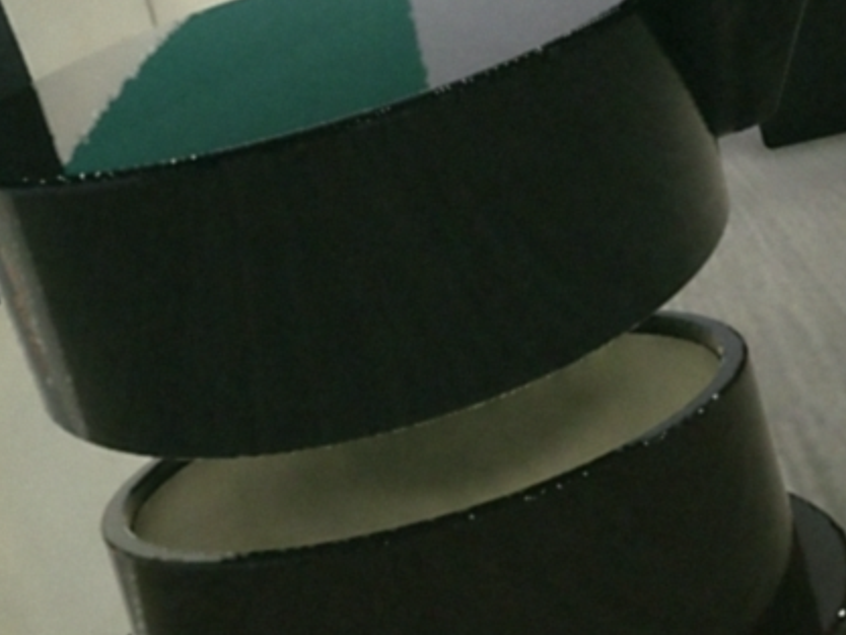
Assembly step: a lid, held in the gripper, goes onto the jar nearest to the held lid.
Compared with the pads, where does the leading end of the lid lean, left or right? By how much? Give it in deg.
0 degrees
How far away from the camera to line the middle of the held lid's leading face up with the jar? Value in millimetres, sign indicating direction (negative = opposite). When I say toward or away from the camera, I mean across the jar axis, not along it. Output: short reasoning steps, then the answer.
Leading end at (376, 264), jar at (418, 414)
Gap along the axis ≈ 8.8 mm
Pushed straight on, it lands at (413, 393)
Its miss has a component of 21.7 px away from the camera
Scale that way ≈ 4.01 px/mm
Offset = 21.7 / 4.01 = 5.4 mm
So: -5.4
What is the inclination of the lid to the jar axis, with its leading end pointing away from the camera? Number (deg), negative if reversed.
13
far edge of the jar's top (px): (399, 347)
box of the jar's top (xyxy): [100, 307, 750, 564]
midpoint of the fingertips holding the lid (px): (359, 226)
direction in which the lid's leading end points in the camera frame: [0.26, 0.92, 0.29]
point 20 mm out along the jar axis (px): (328, 98)
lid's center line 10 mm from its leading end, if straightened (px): (333, 115)
